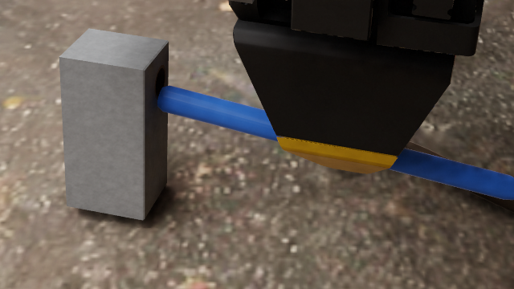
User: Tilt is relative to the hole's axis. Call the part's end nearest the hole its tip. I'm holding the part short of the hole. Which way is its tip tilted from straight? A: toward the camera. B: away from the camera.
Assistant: A

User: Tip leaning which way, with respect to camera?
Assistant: Toward the camera.

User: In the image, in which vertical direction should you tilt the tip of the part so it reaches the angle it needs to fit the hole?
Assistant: Down

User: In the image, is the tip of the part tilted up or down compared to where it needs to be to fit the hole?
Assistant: up

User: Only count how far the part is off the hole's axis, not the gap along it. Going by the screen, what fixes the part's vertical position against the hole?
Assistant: Bring it higher
